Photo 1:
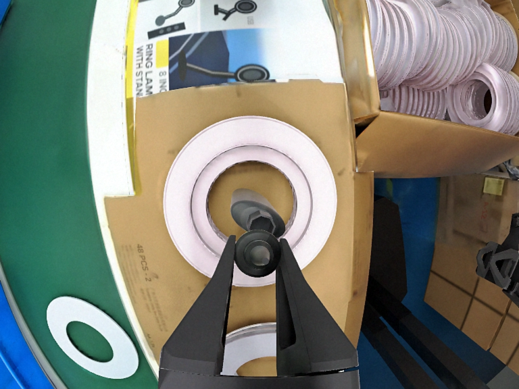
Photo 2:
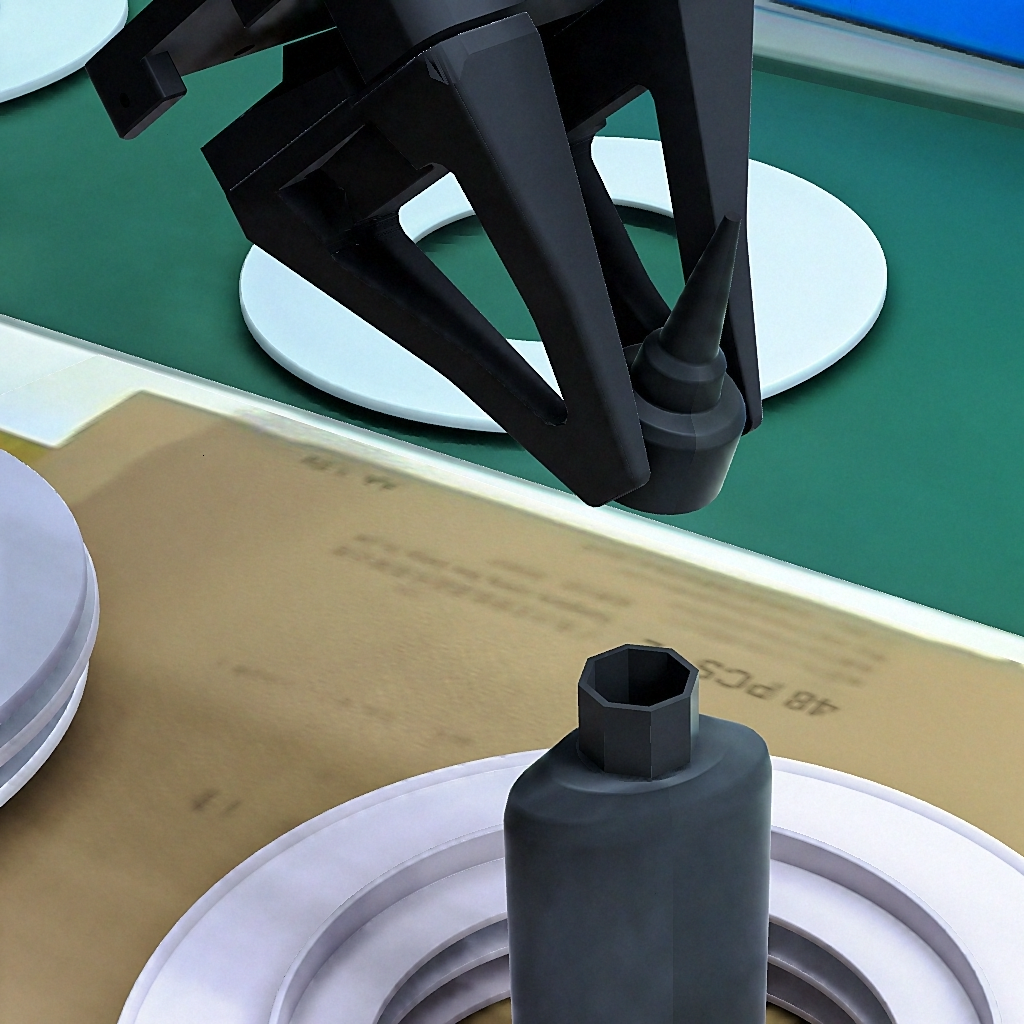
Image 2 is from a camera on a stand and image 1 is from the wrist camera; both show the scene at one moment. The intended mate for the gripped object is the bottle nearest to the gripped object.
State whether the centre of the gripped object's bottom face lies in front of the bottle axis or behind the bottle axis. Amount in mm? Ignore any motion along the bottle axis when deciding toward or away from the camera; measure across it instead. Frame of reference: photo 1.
Behind, 1.4 mm
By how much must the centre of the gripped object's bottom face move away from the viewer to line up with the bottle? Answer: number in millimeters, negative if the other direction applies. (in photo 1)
-1.4
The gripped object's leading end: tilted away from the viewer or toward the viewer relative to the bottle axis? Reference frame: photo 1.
Away
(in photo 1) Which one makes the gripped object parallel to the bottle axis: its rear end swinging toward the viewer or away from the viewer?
Away
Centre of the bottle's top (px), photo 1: [261, 227]
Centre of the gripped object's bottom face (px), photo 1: [256, 251]
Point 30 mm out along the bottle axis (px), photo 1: [267, 241]
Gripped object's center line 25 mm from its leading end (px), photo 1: [259, 255]
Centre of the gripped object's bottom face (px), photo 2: [647, 462]
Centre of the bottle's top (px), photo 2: [638, 677]
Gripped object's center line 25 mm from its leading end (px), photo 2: [686, 348]
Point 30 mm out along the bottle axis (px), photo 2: [637, 526]
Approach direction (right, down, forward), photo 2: [0.03, 0.86, 0.51]
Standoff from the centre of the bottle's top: 37.5 mm
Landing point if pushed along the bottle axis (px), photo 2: [648, 650]
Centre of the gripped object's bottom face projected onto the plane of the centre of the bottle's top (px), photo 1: [251, 232]
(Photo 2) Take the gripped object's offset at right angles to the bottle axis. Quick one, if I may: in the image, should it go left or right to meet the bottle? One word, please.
left
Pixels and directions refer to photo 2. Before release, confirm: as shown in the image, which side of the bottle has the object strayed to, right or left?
Right
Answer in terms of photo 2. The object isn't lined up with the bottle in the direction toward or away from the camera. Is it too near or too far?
Too far
